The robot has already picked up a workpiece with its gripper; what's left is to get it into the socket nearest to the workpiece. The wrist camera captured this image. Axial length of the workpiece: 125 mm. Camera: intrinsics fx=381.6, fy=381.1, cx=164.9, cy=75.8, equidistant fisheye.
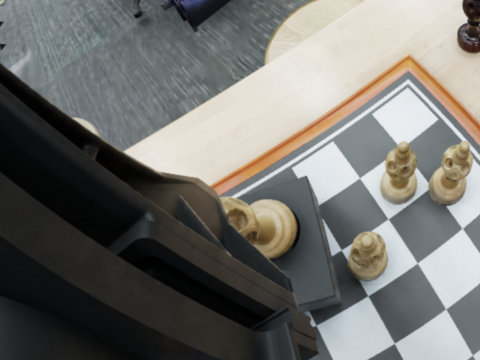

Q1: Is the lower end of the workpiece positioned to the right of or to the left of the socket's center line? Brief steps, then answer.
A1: Leading end at x=269, y=229, socket at x=268, y=232
Gap along the axis ≈ 7.6 mm
Pushed straight in, it lands at x=272, y=232
Its miss has a component of 4.2 px to the right
Scale that way ≈ 1.57 px/mm
Offset = 4.2 / 1.57 = 2.7 mm
Answer: Right

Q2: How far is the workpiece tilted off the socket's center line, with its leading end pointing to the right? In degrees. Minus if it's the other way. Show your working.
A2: Leading end at x=269, y=229
30 mm back along its center line: x=246, y=228
If it were straight, that would be at x=255, y=215
The difference has a component of 10.6 px to the left
At about 1.81 px/mm, that's 10.6 / 1.81 = 5.9 mm
Its back end leans asin(5.9 / 30) = 11° that way, so its leading end points to the right
Answer: 11

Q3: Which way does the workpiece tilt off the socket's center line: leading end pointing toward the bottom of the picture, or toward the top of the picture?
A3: Up
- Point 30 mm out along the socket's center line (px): x=254, y=218
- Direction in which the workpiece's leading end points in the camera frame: [0.63, 0.35, 0.70]
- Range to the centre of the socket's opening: 24.6 cm
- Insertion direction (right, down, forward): [0.47, 0.59, 0.65]
